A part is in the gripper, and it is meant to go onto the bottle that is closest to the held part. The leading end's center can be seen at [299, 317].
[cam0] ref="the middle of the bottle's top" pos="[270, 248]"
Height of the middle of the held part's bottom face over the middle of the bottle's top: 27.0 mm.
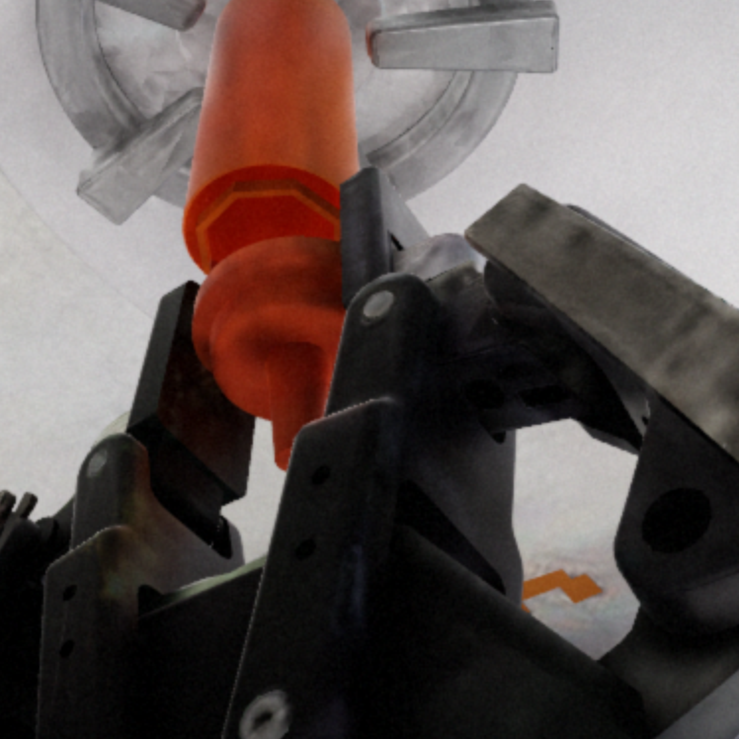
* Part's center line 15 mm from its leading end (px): [298, 380]
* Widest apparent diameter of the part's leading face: 210 px
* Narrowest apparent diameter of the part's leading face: 160 px
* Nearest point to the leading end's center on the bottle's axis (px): [265, 348]
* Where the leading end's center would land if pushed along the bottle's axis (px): [300, 218]

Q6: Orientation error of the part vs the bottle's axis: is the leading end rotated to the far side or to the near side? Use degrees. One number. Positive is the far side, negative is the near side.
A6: 3

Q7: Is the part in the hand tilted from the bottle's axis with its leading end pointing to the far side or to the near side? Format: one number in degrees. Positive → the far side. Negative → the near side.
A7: 3

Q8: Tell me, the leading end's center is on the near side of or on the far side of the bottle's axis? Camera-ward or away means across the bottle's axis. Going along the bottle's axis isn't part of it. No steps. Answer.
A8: Near side
